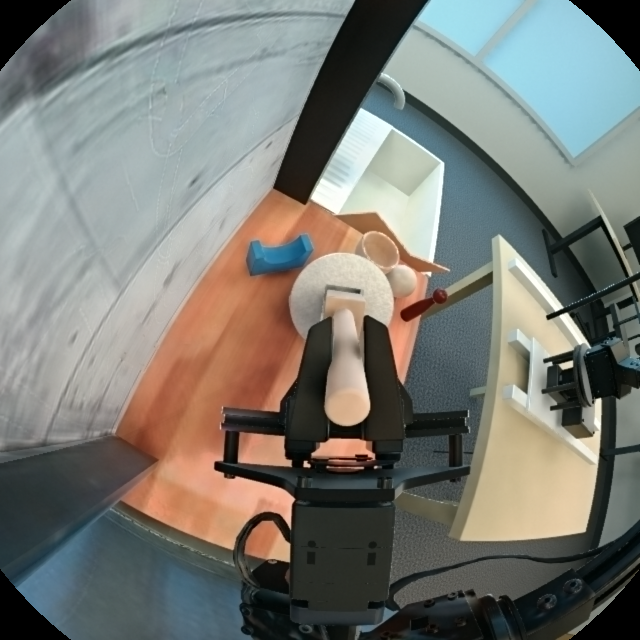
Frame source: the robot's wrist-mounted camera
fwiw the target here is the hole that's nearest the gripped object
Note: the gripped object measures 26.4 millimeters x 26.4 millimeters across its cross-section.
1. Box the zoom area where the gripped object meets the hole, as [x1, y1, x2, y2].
[290, 250, 390, 350]
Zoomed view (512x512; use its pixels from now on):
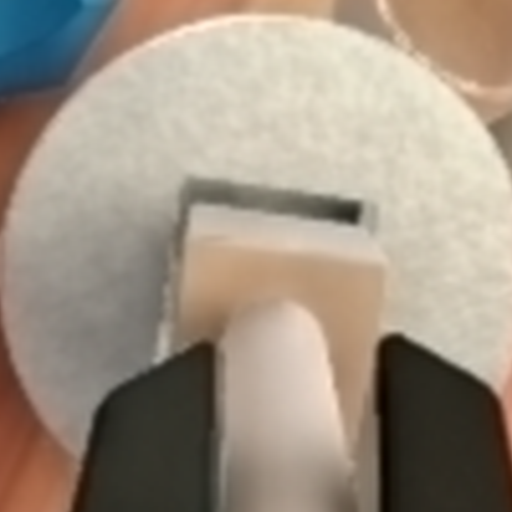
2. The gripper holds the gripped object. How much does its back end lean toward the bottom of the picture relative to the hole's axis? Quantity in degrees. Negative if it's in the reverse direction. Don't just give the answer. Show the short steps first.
Leading end at (266, 300)
50 mm back along its center line: (277, 382)
If it were straight, that would be at (279, 387)
The difference has a component of 5.4 px toward the top of the picture
At about 8.36 px/mm, that's 5.4 / 8.36 = 0.6 mm
Its back end leans asin(0.6 / 50) = 1° that way, so its leading end points toward the bottom of the picture
Final answer: -1
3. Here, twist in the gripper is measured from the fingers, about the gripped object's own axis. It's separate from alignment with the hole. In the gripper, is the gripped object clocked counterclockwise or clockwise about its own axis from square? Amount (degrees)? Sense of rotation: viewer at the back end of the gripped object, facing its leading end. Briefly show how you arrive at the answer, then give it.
Across its leading end, its midline runs from (179, 288) to (353, 313)
Square in the fingers, that would run from (178, 300) to (354, 301)
So it's rolled about 8° clockwise
Final answer: 8 deg clockwise
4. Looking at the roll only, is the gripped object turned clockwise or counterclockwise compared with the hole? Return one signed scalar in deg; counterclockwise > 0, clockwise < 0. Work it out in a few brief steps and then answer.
Across its leading end, its midline runs from (179, 288) to (353, 313)
Matched to the hole, that would run from (179, 288) to (353, 313)
So it's rolled about 0°
Final answer: 0
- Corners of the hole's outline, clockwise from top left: (181, 174), (380, 203), (348, 395), (154, 368)
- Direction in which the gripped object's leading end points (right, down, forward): [0.05, -0.23, 0.97]
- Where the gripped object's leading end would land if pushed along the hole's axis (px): (266, 298)
